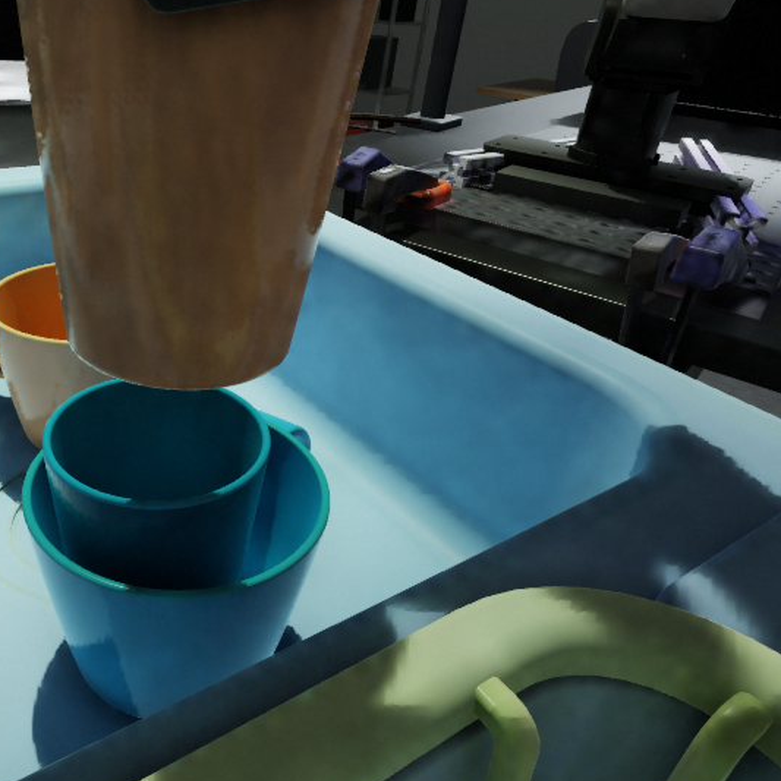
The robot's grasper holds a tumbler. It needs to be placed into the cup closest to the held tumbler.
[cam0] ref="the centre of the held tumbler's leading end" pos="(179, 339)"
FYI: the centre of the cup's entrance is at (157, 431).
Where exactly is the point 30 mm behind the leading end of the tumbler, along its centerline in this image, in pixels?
(191, 109)
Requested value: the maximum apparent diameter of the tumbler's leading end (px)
223 px
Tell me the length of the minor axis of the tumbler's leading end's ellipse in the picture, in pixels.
96 px
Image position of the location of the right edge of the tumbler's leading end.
(288, 344)
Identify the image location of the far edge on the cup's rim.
(159, 377)
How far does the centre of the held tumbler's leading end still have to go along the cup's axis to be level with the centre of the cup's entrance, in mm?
28.9 mm
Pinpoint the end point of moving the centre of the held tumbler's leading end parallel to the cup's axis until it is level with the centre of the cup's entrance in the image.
(174, 503)
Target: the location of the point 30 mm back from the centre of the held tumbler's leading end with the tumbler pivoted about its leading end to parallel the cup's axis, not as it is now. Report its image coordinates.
(185, 110)
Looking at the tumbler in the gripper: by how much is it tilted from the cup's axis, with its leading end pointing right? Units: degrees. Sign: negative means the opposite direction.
-1
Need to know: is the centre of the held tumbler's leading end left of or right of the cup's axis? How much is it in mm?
Right, 3.0 mm
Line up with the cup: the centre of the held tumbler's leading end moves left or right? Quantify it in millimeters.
Left, 3.0 mm
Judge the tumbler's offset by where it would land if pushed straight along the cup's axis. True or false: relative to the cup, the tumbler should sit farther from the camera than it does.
True
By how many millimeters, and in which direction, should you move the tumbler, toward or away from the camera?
19.9 mm away from the camera
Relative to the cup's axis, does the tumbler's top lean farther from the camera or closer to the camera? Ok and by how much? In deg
Farther, 2°
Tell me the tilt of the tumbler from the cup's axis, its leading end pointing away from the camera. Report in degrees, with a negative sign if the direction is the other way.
-2
